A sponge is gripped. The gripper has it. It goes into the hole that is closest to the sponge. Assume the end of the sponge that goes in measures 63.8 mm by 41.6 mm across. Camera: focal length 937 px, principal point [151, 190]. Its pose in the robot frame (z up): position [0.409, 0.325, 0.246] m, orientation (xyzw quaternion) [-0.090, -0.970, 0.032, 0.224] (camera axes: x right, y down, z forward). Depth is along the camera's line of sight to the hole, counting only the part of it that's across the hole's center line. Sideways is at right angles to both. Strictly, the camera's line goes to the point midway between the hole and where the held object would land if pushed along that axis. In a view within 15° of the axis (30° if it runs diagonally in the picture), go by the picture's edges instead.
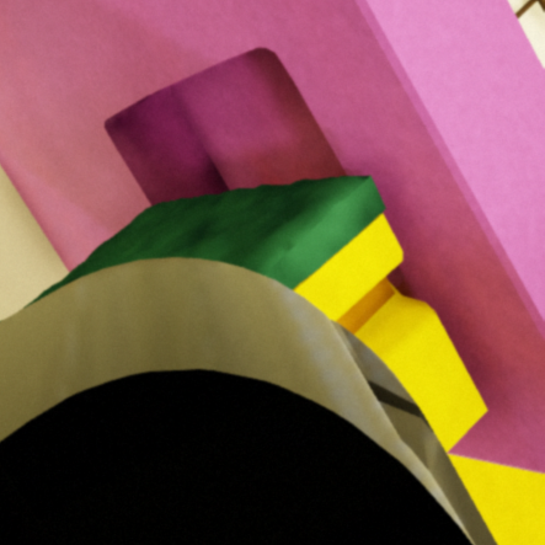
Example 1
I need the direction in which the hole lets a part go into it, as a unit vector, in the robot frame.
[-0.92, -0.39, 0.00]
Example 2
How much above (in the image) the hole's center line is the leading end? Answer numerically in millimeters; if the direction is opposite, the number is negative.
-20.4
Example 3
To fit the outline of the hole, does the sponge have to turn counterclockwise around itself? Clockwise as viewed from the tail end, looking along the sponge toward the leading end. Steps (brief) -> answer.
Across its leading end, its midline runs from [247, 182] to [359, 377]
Matched to the hole, that would run from [244, 183] to [362, 378]
So it's rolled about 2° clockwise
=> yes
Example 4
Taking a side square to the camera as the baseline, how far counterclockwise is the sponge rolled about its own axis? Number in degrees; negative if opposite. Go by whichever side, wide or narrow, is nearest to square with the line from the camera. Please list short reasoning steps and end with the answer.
Across its leading end, its midline runs from [247, 182] to [359, 377]
Square to the camera, that would run from [227, 194] to [385, 375]
So it's rolled about 23° clockwise
=> -23
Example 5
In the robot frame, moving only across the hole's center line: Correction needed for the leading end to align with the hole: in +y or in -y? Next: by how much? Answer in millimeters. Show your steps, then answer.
Move down in the image ≈ -20.4 mm, along [-0.37, 0.88, 0.29]
Move away from the camera ≈ 4.0 mm, along [-0.11, 0.26, -0.96]
y: -20.4 × 0.88 + 4.0 × 0.26 = -16.9 mm
=> -y, 16.9 mm
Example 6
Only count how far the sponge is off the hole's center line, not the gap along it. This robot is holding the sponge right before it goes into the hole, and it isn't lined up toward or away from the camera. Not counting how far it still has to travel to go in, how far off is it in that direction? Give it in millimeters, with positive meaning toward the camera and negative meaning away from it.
+4.0 mm
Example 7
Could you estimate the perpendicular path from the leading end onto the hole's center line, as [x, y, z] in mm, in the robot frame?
[7.2, -17.0, -9.7]
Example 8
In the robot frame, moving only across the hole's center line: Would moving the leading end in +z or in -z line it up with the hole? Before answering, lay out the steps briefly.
Move down in the image ≈ -20.4 mm, along [-0.37, 0.88, 0.29]
Move away from the camera ≈ 4.0 mm, along [-0.11, 0.26, -0.96]
z: -20.4 × 0.29 + 4.0 × -0.96 = -9.8 mm
=> -z
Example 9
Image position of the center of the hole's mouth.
[230, 189]
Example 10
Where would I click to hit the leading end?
[304, 282]
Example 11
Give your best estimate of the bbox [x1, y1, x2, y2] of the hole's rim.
[97, 39, 411, 290]
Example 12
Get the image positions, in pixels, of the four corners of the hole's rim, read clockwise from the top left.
[97, 118], [269, 39], [411, 286], [203, 290]
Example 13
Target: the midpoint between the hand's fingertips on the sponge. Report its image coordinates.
[141, 493]
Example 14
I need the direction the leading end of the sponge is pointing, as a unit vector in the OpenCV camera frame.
[0.74, -0.53, 0.41]
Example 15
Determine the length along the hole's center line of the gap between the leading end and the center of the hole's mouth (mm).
2.4 mm
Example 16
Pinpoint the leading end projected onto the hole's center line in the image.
[220, 196]
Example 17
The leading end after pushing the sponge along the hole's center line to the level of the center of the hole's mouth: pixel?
[313, 274]
